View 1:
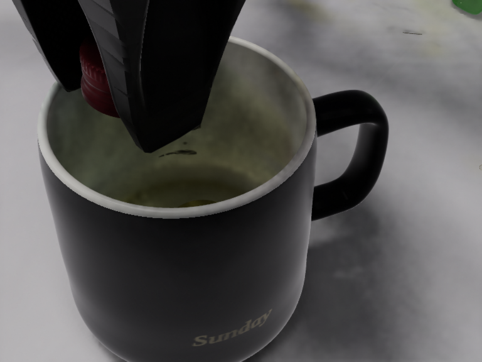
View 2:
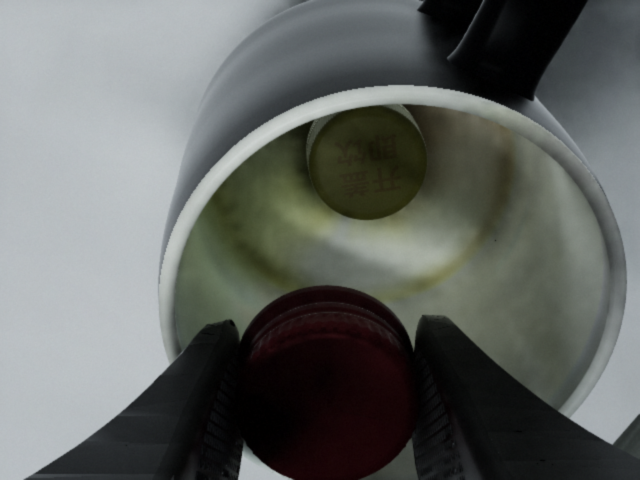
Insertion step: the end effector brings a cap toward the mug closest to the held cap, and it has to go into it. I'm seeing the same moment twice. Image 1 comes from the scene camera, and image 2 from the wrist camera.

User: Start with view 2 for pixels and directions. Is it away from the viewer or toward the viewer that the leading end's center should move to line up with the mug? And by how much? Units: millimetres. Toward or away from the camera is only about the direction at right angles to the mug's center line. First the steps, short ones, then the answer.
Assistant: View 2: leading end at (325, 367), mug at (393, 321)
View 1: leading end at (135, 86), mug at (179, 106)
Let g be the gap along the axis, d the offset away from view 2's camera, and s the offset to the right in view 2
s ≈ -12.5 mm
In view 2 it looks 5.5 mm out along the axis: 0.53 g + 0.85 d + 0.08 s = 5.5
In view 1 it looks 6.5 mm out along the axis: 0.76 g - 0.44 d - 0.48 s = 6.5
Solving: g = 3.7 mm, d = 5.3 mm
Final answer: 5.3 mm toward
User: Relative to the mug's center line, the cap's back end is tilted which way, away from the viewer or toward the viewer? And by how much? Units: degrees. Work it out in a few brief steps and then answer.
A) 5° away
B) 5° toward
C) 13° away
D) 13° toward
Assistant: Leading end at (325, 367)
10 mm back along its center line: (327, 399)
If it were straight, that would be at (326, 403)
The difference has a component of 4.6 px toward the viewer
At about 5.15 px/mm, that's 4.6 / 5.15 = 0.9 mm
Its back end leans asin(0.9 / 10) = 5° that way, so its leading end points away from the viewer
Final answer: B
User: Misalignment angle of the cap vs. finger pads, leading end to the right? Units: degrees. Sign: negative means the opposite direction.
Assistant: -1
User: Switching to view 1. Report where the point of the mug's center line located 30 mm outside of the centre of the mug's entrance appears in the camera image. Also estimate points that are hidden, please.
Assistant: (172, 14)
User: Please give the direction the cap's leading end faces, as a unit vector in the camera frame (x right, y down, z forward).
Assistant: [-0.10, 0.70, 0.70]
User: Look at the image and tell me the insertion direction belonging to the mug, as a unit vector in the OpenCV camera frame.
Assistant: [-0.03, 0.67, 0.74]
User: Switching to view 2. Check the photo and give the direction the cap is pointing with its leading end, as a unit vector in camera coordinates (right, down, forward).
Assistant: [-0.02, -0.33, 0.94]
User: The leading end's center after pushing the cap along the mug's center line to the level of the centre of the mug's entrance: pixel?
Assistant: (324, 354)
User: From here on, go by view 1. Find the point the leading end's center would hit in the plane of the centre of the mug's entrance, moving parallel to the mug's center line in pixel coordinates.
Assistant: (136, 96)
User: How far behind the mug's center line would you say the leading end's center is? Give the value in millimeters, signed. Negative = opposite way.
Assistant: 6.2
